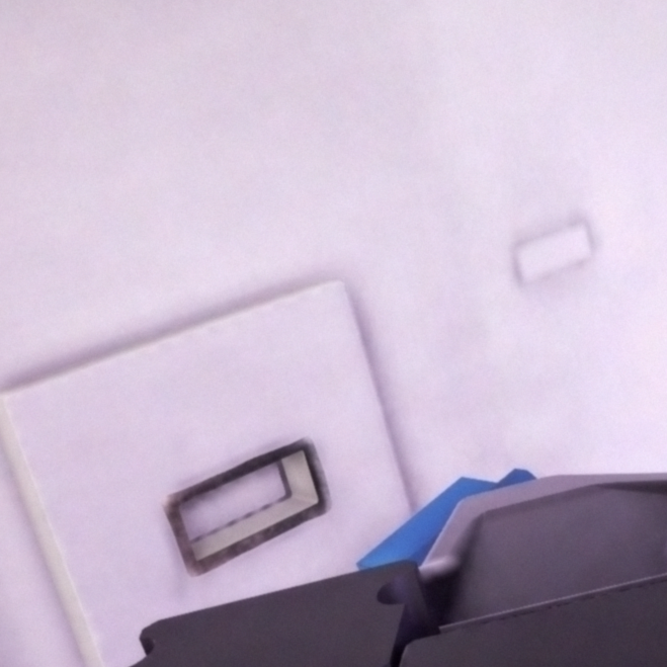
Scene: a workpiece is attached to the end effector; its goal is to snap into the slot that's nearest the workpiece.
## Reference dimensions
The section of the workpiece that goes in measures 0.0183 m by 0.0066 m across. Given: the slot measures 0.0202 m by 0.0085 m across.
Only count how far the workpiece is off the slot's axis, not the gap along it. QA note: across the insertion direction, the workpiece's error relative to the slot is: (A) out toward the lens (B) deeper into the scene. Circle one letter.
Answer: B

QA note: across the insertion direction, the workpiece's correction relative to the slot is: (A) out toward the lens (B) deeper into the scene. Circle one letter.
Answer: A

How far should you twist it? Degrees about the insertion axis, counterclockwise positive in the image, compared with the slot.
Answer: -11

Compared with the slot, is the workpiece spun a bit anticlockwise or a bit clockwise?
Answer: anticlockwise
